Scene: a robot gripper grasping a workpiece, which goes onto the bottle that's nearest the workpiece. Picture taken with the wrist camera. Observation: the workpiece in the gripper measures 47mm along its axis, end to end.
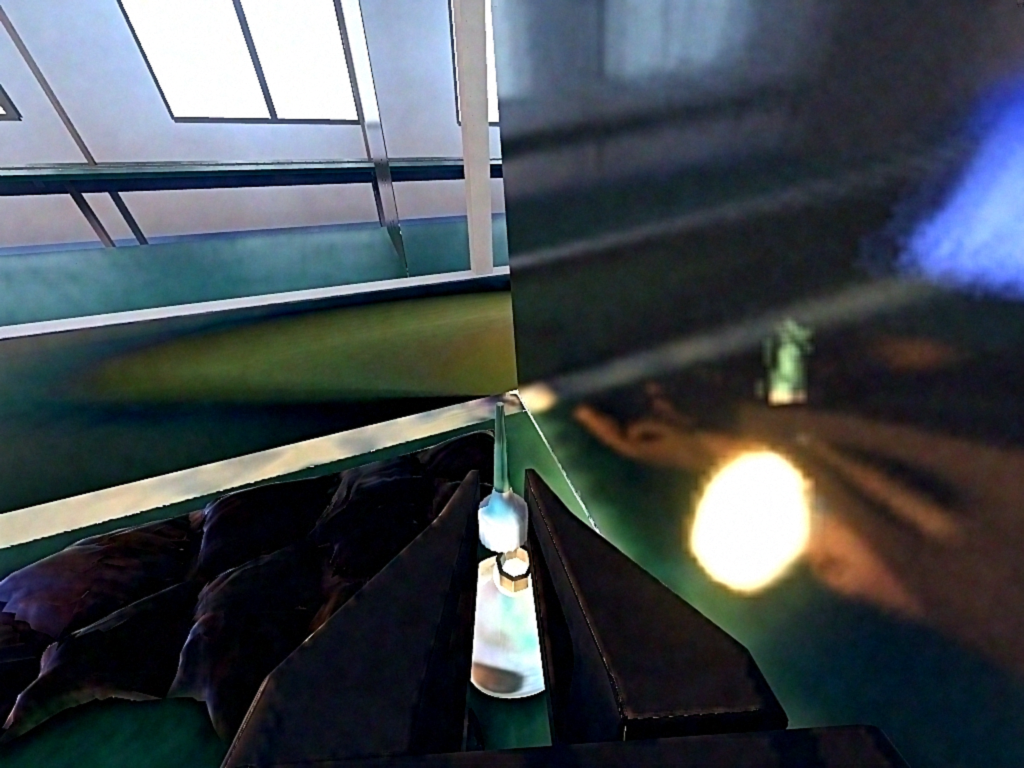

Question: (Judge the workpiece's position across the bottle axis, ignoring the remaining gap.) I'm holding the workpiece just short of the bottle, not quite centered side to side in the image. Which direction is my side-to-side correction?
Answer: Rightward.
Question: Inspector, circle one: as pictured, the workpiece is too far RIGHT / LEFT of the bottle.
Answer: Left
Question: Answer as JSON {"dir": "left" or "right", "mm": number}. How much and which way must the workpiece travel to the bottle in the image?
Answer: {"dir": "right", "mm": 3.7}
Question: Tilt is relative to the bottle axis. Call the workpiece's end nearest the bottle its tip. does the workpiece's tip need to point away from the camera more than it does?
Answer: yes
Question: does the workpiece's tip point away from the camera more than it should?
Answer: no
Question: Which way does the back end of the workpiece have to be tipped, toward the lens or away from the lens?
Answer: Toward the lens
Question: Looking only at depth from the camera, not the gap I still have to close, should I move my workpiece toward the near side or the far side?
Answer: Toward the near side.
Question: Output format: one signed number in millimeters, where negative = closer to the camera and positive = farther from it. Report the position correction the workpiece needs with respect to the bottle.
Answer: -7.3
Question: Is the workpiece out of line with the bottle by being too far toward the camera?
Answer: No
